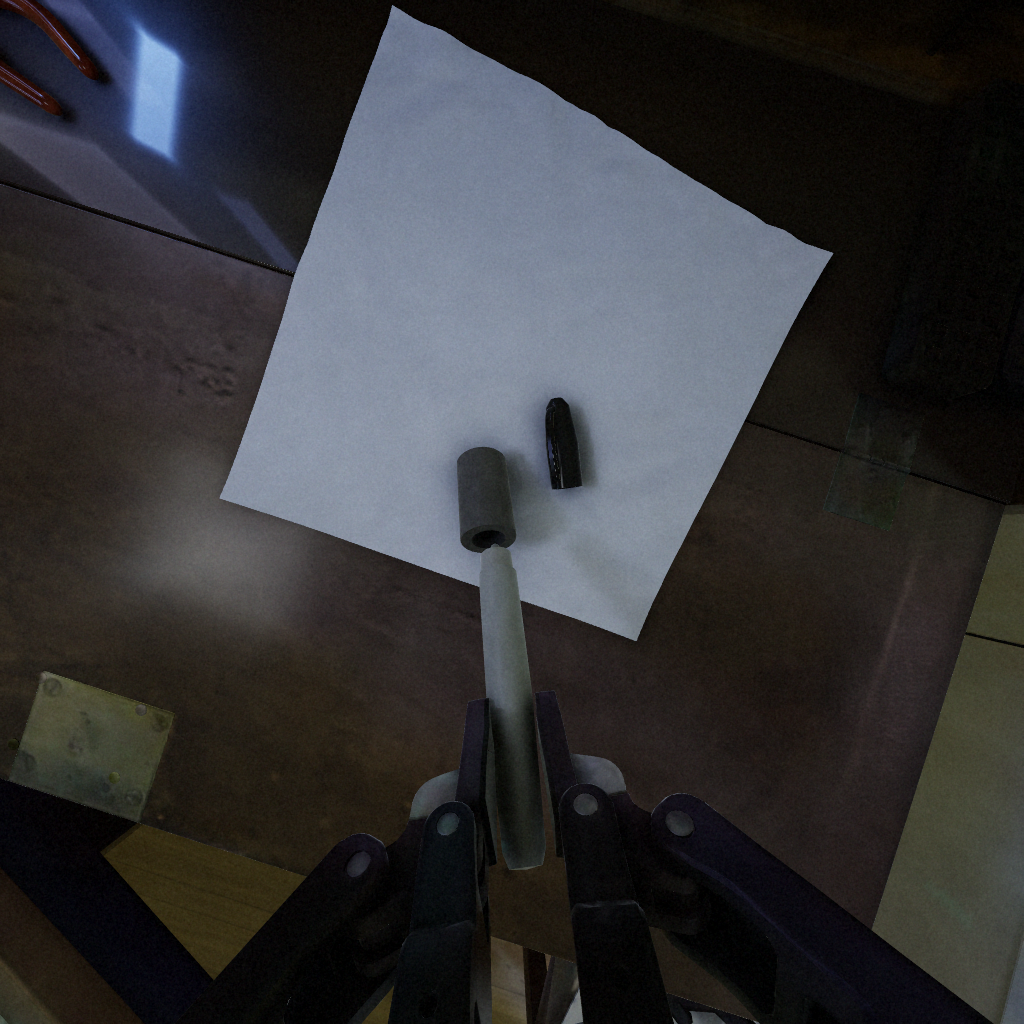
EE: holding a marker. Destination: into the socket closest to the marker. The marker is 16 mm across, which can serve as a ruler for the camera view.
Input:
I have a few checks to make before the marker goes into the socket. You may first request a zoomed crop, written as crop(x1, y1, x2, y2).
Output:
crop(380, 470, 610, 700)
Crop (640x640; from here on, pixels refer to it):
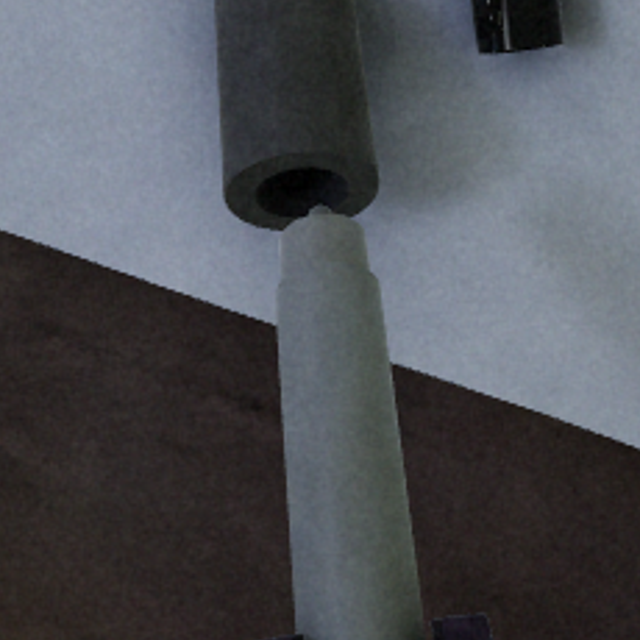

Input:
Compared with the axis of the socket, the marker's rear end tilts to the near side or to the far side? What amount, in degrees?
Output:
8 degrees to the near side

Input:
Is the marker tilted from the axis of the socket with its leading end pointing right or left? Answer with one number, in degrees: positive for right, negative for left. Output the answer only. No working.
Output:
+1

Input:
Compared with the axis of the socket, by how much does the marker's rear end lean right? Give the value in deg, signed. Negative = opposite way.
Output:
-1

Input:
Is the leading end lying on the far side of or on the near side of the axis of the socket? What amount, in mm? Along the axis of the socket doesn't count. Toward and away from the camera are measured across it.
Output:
11 mm to the near side

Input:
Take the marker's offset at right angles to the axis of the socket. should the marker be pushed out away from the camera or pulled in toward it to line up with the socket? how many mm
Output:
pushed out away from the camera, 11 mm

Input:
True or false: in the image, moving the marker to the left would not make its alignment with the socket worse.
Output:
True

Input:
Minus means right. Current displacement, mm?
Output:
-3 mm
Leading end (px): (319, 207)
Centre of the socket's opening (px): (302, 193)
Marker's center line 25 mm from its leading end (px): (332, 343)
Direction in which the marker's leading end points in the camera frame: [-0.10, -0.74, 0.67]
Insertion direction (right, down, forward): [-0.11, -0.82, 0.56]
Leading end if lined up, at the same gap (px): (306, 240)
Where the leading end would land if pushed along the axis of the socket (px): (314, 159)
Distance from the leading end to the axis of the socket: 11 mm
